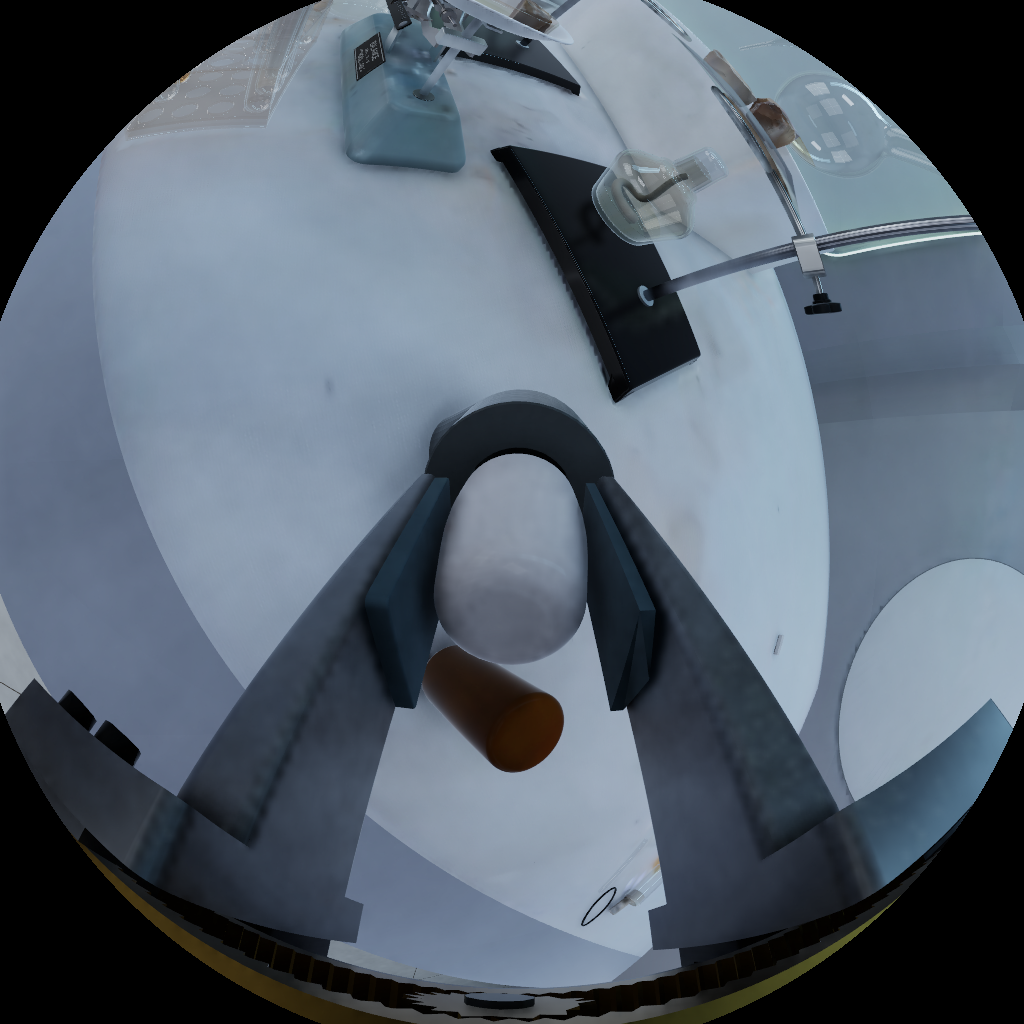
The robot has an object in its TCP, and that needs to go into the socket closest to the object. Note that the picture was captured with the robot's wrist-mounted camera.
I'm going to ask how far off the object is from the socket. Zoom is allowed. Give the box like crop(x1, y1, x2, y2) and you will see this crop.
crop(410, 380, 710, 680)
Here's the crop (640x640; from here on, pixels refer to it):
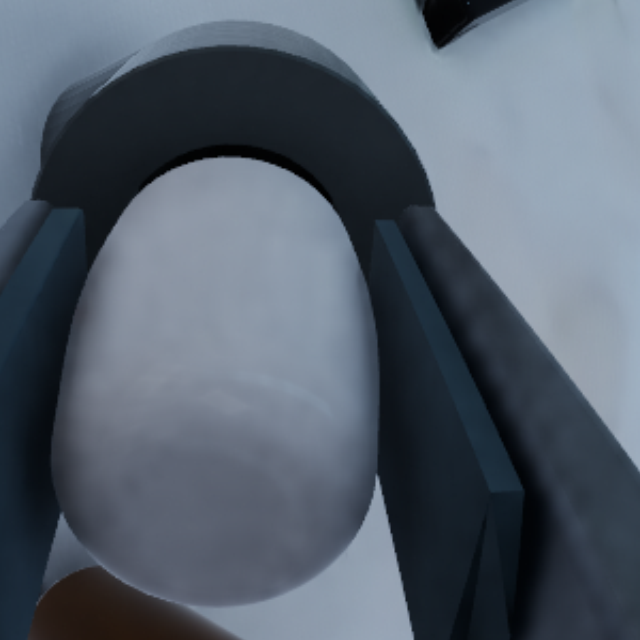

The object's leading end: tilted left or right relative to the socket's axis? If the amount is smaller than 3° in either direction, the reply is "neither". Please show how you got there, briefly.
Leading end at [230, 278]
30 mm back along its center line: [218, 412]
If it were straight, that would be at [222, 420]
The difference has a component of 4.2 px left
At about 11.93 px/mm, that's 4.2 / 11.93 = 0.4 mm
Its back end leans asin(0.4 / 30) = 1° that way, so its leading end points right
Final answer: neither

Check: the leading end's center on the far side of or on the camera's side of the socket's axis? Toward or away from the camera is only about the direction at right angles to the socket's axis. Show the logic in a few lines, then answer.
Leading end at [230, 278], socket at [231, 257]
Gap along the axis ≈ 12.0 mm
Pushed straight in, it lands at [232, 242]
Its miss has a component of 15.4 px towards the camera
Scale that way ≈ 7.07 px/mm
Offset = 15.4 / 7.07 = 2.2 mm
Final answer: Camera's side

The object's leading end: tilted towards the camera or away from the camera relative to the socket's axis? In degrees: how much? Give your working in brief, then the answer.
Leading end at [230, 278]
30 mm back along its center line: [218, 412]
If it were straight, that would be at [222, 420]
The difference has a component of 8.4 px towards the camera
At about 9.92 px/mm, that's 8.4 / 9.92 = 0.8 mm
Its back end leans asin(0.8 / 30) = 2° that way, so its leading end points away from the camera
Final answer: 2° away
